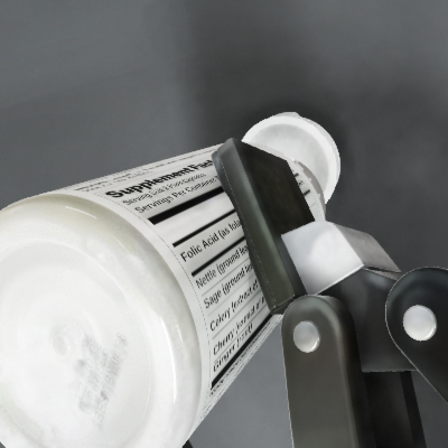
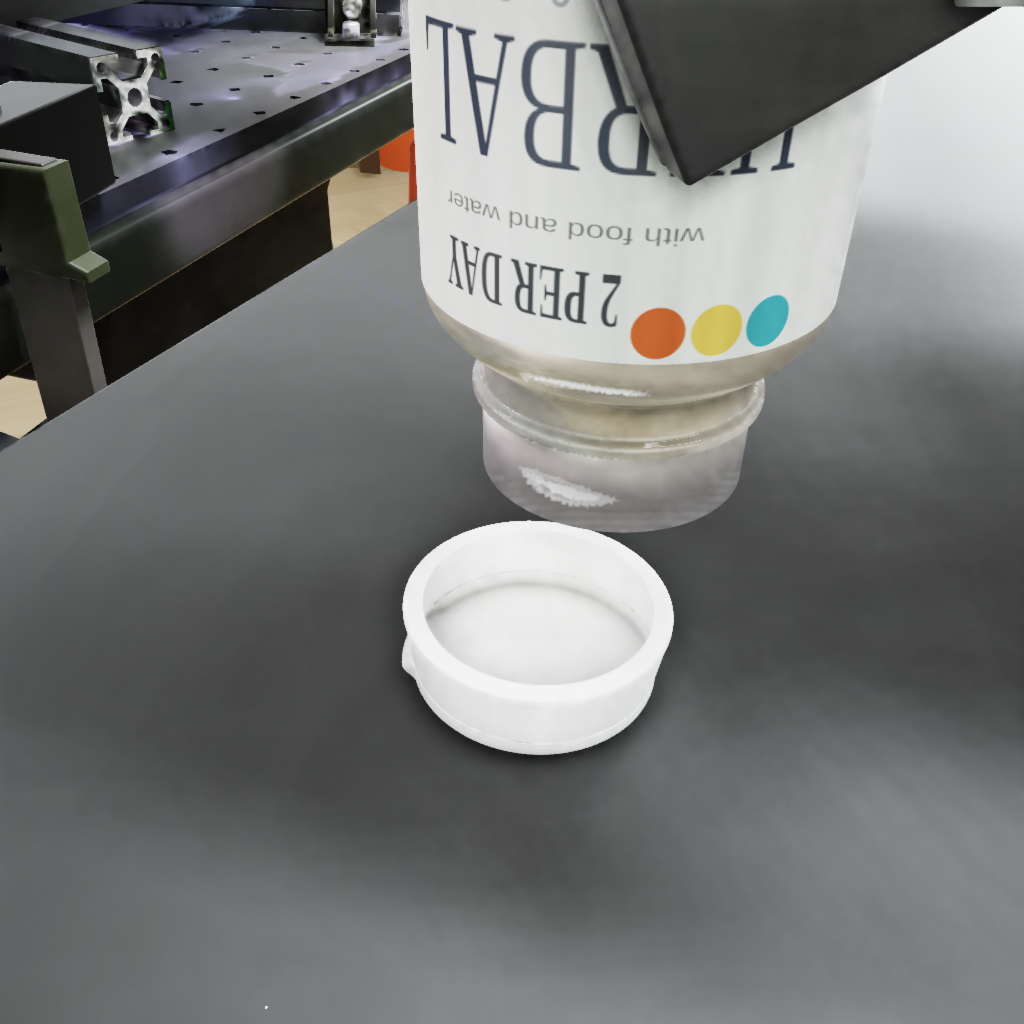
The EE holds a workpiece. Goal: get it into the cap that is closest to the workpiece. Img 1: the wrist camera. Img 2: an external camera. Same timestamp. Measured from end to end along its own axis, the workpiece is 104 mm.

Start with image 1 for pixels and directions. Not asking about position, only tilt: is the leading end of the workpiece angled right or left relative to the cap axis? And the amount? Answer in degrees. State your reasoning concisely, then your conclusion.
Leading end at (275,204)
50 mm back along its center line: (207,249)
If it were straight, that would be at (210,254)
The difference has a component of 2.5 px left
At about 3.58 px/mm, that's 2.5 / 3.58 = 0.7 mm
Its tail end leans asin(0.7 / 50) = 1° that way, so its leading end points right
Answer: Right, 1°

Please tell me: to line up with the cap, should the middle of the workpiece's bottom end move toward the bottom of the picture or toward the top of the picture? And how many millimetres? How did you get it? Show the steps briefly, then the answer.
Leading end at (275,204), cap at (284,168)
Gap along the axis ≈ 25.7 mm
Pushed straight in, it lands at (297,187)
Its miss has a component of 17.6 px toward the bottom of the picture
Scale that way ≈ 2.53 px/mm
Offset = 17.6 / 2.53 = 7.0 mm
Answer: Up, 7.0 mm

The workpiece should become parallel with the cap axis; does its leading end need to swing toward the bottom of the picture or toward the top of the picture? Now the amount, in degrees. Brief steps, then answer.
Leading end at (275,204)
50 mm back along its center line: (207,249)
If it were straight, that would be at (210,254)
The difference has a component of 5.2 px toward the top of the picture
At about 3.79 px/mm, that's 5.2 / 3.79 = 1.4 mm
Its tail end leans asin(1.4 / 50) = 2° that way, so its leading end points toward the bottom of the picture
Answer: Up, 2°

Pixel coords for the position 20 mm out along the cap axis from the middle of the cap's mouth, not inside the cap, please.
(266,179)

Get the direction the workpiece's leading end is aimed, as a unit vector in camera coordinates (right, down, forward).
[0.39, -0.09, 0.92]

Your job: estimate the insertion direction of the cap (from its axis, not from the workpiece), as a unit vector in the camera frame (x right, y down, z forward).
[0.37, -0.12, 0.92]

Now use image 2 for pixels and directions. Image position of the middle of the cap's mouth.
(538,600)

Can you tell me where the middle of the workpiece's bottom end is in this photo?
(610,455)

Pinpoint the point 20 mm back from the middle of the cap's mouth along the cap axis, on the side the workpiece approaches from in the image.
(546,493)

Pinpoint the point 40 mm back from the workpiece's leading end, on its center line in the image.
(635,158)

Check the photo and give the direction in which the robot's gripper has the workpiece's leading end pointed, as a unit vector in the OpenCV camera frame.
[-0.01, 0.81, 0.59]

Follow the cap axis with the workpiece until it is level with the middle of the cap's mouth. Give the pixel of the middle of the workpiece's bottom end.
(593,596)

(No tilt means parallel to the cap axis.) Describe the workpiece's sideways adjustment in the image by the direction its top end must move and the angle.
Right, 2°
